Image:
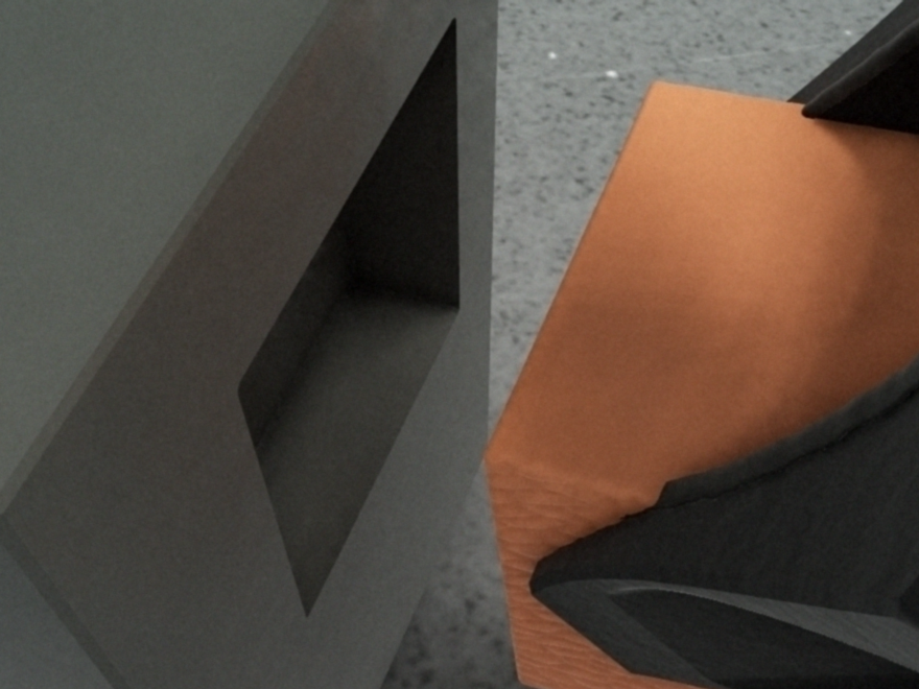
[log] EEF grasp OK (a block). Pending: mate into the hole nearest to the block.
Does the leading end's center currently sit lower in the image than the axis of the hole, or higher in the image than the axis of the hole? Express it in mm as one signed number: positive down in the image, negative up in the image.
-0.4
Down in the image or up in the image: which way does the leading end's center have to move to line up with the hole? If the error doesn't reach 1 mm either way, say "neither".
neither
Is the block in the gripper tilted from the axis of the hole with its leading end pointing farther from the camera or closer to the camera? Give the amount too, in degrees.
Farther, 5°
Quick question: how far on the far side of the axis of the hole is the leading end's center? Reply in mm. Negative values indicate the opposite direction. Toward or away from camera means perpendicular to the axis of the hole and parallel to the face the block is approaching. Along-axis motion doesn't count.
-0.3
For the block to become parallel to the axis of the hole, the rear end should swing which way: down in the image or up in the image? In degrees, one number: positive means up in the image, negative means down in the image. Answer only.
-4
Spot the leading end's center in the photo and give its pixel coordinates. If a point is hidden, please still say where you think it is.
(579, 400)
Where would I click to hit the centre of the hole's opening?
(375, 339)
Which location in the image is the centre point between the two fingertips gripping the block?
(666, 402)
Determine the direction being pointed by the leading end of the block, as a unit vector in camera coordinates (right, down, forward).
[-0.92, -0.26, 0.29]
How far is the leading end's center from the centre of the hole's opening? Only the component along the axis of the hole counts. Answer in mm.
30.8 mm
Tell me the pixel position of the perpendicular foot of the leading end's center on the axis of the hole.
(578, 403)
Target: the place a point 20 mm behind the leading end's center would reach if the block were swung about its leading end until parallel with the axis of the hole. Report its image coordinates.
(719, 444)
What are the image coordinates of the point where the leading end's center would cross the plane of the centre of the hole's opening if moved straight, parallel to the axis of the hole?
(376, 337)
